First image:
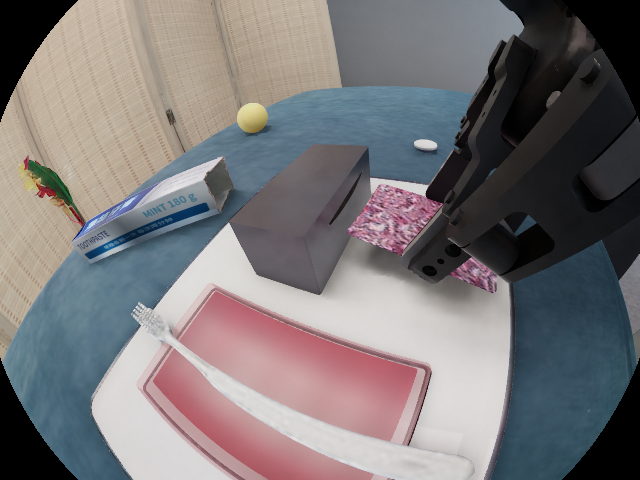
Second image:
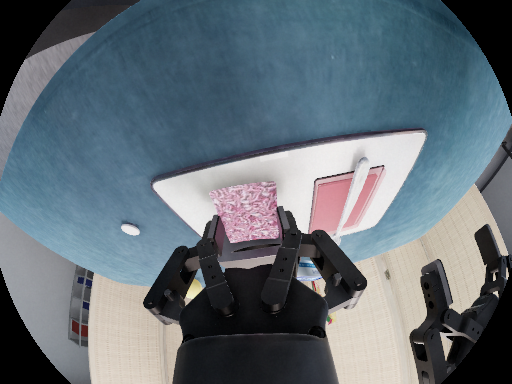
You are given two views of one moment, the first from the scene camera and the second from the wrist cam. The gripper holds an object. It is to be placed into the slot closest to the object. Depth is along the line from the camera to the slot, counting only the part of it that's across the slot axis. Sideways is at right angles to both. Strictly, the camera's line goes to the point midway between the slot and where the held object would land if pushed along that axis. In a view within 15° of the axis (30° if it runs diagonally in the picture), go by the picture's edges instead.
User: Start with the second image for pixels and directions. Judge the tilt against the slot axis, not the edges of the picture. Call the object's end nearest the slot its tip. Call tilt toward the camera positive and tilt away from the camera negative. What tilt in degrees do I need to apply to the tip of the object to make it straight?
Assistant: -5°
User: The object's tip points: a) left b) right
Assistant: a
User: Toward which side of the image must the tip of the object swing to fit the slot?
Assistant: Right
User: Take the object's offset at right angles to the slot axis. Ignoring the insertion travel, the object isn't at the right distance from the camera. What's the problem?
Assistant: It's too far from the camera.
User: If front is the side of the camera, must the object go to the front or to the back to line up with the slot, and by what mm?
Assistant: To the front, 4.6 mm.
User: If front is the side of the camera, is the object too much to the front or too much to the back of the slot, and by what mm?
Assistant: Too much to the back, 4.6 mm.
